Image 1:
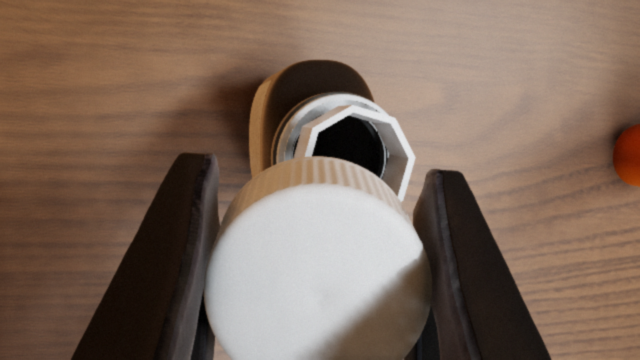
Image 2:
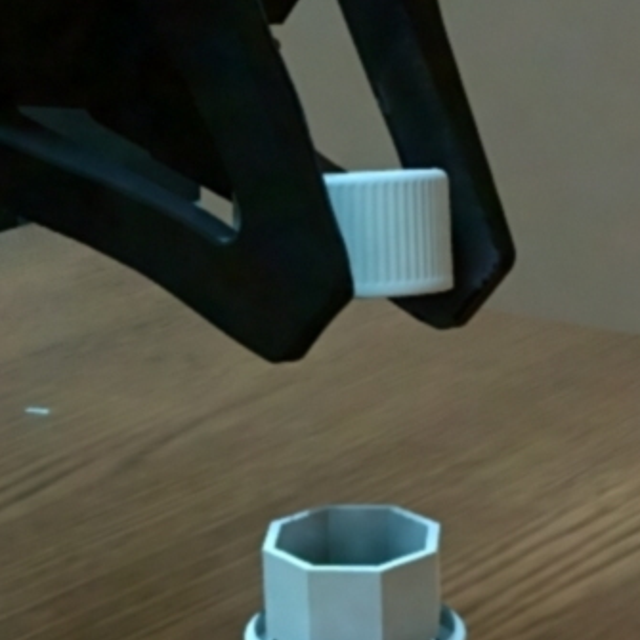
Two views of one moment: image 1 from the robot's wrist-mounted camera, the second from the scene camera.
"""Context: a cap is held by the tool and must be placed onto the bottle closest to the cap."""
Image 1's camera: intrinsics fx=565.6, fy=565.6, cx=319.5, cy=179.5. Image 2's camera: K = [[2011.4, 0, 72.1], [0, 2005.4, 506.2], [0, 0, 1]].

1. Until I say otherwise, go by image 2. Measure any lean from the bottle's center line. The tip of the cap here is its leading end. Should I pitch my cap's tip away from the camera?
Yes.
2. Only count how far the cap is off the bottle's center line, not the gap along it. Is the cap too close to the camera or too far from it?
Too far
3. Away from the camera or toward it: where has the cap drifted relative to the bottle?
Away from it
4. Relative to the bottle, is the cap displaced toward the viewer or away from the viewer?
Away from the viewer
